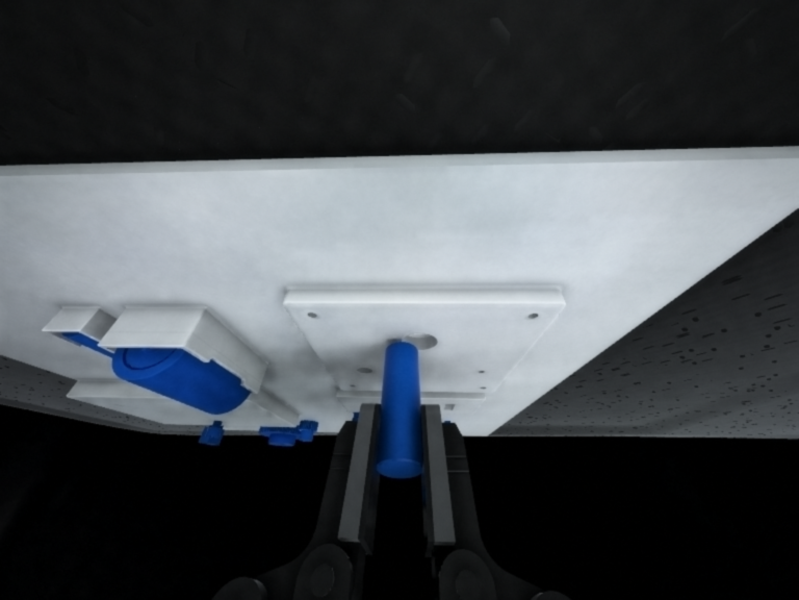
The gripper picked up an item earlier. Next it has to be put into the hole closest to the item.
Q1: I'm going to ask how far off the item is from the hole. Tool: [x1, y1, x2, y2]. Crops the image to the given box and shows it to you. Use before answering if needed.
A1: [330, 280, 560, 510]
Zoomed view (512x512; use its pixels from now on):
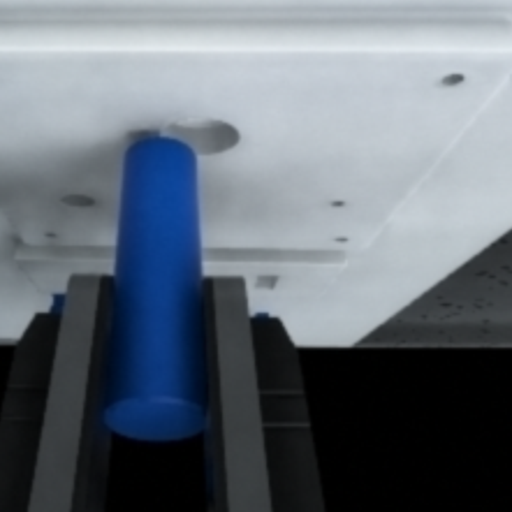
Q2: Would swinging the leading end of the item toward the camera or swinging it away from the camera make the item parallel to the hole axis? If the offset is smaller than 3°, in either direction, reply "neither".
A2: Toward
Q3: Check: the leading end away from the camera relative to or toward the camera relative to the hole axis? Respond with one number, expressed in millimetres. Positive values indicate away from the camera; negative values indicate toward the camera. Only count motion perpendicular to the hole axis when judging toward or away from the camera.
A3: -0.5
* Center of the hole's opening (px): (199, 138)
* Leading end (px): (160, 160)
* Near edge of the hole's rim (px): (200, 119)
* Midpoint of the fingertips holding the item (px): (157, 344)
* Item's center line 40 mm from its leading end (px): (157, 357)
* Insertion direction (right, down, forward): [0.03, -0.81, 0.59]
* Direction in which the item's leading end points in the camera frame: [0.02, -0.62, 0.79]
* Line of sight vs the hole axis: 63°
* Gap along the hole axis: 5.5 mm
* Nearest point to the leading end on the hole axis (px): (199, 162)
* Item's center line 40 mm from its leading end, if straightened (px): (154, 376)
